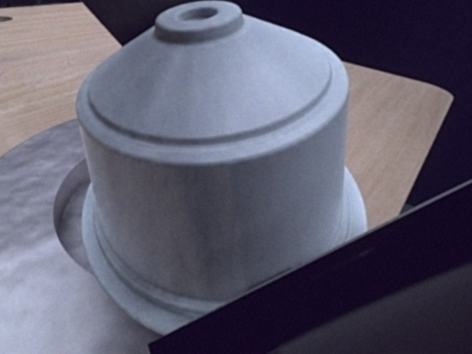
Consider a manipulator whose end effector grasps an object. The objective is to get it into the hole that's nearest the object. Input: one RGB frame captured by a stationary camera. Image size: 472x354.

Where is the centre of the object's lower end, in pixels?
(212, 190)
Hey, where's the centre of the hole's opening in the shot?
(156, 191)
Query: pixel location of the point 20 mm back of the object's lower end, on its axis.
(205, 113)
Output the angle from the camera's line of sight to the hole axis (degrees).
45°
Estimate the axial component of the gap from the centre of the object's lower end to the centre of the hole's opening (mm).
20.4 mm
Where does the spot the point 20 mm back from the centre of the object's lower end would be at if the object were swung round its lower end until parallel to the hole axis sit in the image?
(226, 105)
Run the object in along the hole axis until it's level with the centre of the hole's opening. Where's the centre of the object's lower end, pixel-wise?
(202, 249)
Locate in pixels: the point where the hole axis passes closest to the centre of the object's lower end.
(157, 136)
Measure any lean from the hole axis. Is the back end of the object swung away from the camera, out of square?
No
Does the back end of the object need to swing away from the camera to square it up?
Yes
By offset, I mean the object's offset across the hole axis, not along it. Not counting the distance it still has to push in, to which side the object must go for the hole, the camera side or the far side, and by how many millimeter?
To the far side, 18.6 mm.
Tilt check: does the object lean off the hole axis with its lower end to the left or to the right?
right
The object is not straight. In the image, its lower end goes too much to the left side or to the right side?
right
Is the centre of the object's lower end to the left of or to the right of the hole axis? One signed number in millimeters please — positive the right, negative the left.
13.9
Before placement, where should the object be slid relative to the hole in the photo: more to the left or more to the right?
It should be slid more to the left.
